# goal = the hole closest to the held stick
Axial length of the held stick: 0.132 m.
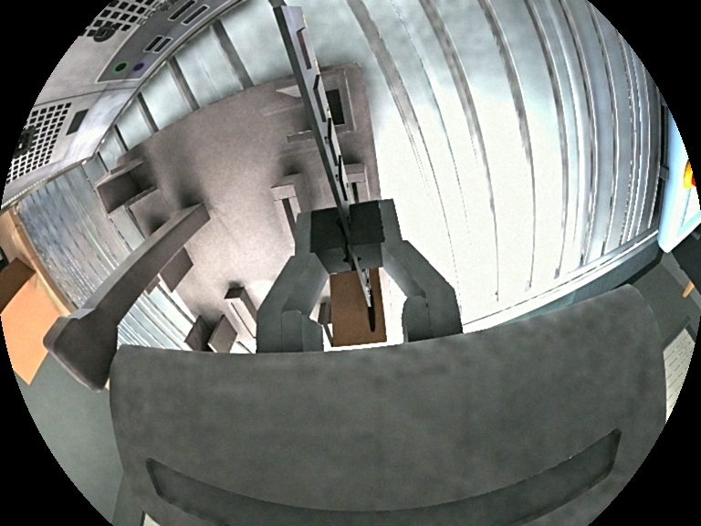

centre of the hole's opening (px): [370, 305]
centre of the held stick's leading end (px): [367, 282]
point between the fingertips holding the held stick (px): [347, 212]
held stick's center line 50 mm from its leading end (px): [353, 231]
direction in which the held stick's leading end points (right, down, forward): [0.18, 0.49, 0.85]
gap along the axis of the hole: 7.1 mm
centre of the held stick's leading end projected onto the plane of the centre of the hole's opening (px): [368, 286]
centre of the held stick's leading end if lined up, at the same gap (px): [368, 302]
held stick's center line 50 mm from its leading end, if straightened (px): [355, 239]
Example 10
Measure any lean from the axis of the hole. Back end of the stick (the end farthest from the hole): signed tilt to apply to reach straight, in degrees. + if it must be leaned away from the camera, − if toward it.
-5°
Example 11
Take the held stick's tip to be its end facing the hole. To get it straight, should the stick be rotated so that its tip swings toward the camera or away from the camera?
Away from the camera
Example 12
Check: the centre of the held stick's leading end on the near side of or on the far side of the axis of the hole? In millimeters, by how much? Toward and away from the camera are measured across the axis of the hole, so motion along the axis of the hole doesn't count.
far side, 12.1 mm
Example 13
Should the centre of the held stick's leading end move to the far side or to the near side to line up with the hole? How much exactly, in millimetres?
near side, 12.1 mm
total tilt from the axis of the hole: 5°
